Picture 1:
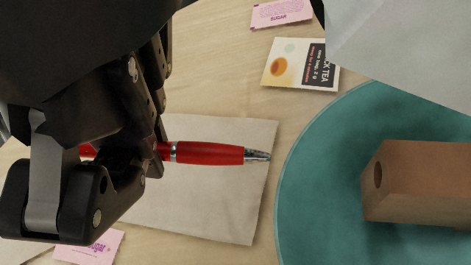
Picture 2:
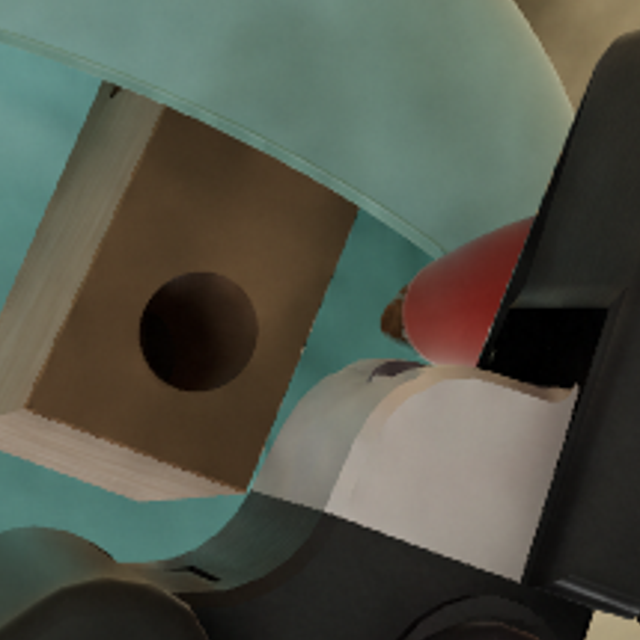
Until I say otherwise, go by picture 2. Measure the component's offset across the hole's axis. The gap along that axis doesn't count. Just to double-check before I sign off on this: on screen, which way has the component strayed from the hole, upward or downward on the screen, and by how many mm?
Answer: Downward, 5 mm
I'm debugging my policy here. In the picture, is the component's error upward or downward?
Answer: Downward
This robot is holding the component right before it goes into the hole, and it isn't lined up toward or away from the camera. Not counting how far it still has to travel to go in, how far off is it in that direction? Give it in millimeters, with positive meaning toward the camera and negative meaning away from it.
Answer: -3 mm
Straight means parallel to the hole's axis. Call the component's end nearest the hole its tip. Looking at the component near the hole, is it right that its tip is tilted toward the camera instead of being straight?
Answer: No
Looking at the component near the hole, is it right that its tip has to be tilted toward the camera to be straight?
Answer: Yes
